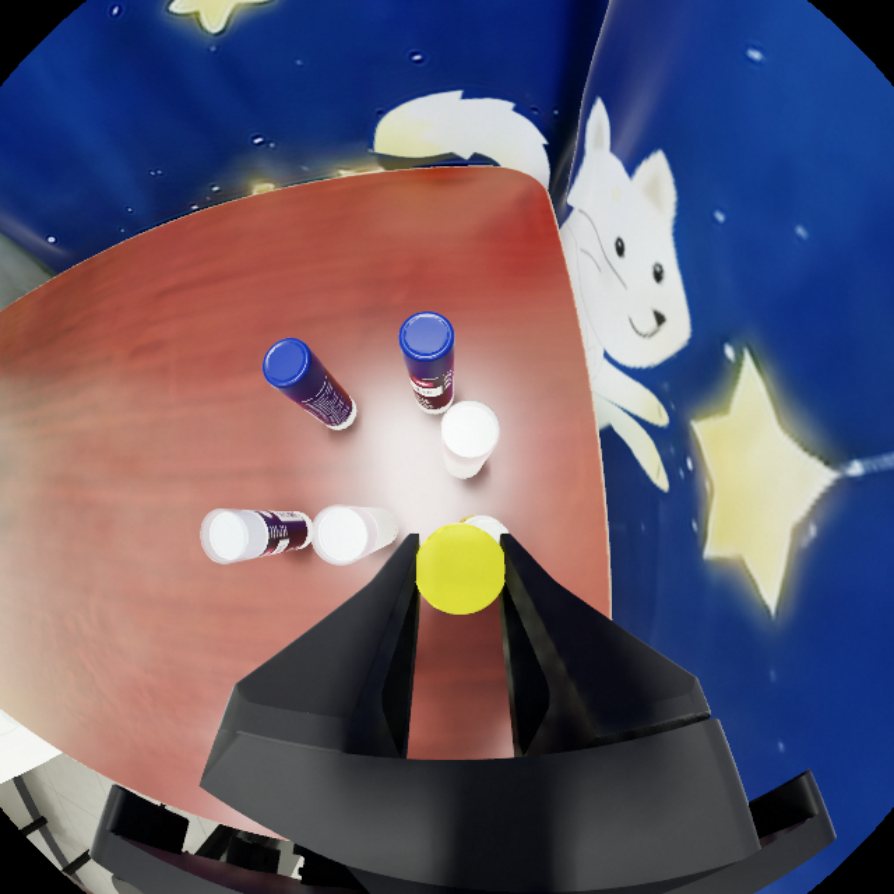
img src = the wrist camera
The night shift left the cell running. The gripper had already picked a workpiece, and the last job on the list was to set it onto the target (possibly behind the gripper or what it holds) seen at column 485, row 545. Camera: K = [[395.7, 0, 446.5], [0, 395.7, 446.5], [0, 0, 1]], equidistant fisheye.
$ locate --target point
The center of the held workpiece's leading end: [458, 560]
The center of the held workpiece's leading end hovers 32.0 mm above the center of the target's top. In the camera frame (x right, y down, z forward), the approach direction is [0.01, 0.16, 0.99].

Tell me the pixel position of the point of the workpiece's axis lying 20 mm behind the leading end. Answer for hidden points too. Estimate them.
[460, 568]

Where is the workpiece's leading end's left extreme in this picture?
[420, 559]

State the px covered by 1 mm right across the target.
2.4

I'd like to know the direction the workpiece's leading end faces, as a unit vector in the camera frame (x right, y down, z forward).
[0.01, 0.17, 0.99]

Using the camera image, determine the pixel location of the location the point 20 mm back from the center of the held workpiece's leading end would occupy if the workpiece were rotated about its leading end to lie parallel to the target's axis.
[460, 568]

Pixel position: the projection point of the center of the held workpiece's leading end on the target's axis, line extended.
[493, 553]

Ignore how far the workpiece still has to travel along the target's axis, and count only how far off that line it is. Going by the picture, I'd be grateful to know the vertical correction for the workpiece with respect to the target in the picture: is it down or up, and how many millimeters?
Up, 2 mm
